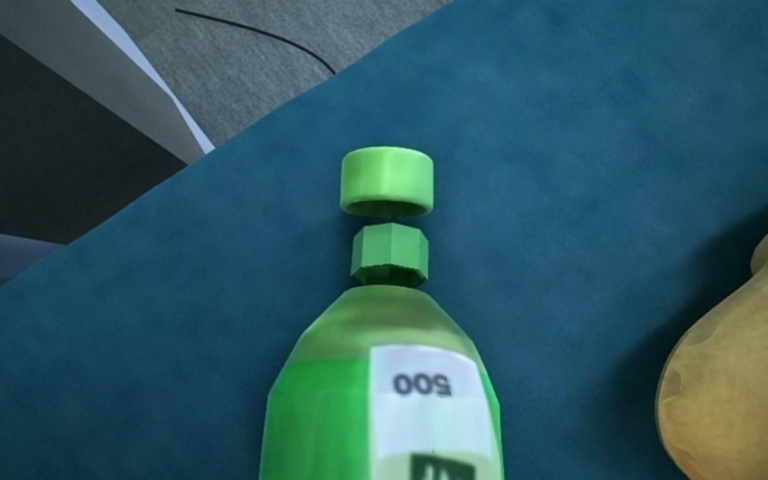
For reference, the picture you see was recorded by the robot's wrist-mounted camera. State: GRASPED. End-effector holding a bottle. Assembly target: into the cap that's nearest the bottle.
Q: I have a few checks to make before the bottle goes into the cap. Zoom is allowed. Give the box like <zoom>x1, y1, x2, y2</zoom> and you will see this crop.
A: <zoom>190, 80, 590, 480</zoom>
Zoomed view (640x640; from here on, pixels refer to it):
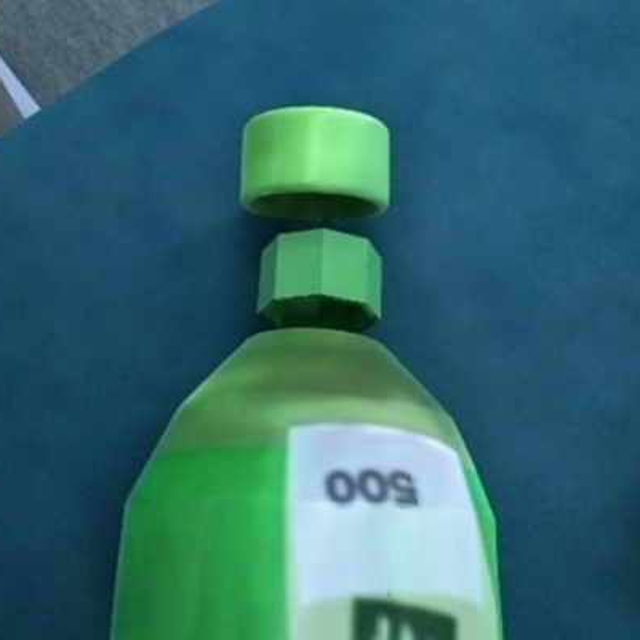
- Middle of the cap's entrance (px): [314, 206]
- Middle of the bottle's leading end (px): [321, 255]
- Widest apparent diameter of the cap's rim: 131 px
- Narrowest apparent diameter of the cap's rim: 28 px
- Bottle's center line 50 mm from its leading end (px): [309, 497]
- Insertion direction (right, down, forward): [0.04, -0.99, 0.15]
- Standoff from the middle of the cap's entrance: 9 mm
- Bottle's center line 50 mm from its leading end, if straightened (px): [313, 494]
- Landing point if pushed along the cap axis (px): [323, 215]
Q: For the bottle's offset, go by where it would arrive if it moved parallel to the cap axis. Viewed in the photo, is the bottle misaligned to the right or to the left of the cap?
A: Right
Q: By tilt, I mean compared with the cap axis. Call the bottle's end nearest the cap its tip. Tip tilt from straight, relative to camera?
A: 16° away from the camera.
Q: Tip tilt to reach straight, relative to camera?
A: 16° toward the camera.
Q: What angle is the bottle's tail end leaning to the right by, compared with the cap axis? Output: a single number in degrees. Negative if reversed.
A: -1
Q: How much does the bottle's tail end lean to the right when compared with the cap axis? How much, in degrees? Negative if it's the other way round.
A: -1
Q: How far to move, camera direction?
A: 9 mm toward the camera.
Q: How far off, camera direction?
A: 9 mm too far from the camera.
